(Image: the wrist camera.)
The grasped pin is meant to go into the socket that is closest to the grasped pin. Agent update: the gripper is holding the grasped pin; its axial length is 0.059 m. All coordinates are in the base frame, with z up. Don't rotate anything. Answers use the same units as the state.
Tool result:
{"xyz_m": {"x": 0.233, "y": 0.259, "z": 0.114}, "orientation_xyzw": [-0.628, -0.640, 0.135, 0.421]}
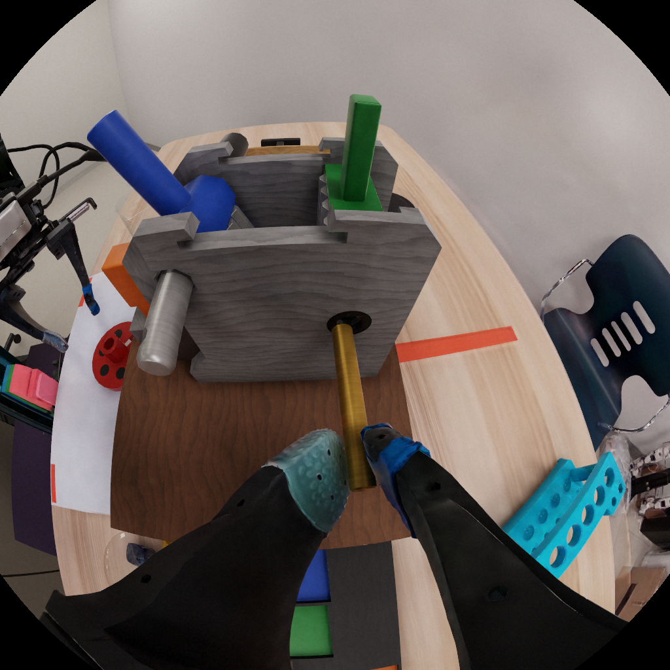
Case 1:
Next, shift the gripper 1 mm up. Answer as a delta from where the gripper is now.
{"x": 0.000, "y": 0.000, "z": 0.001}
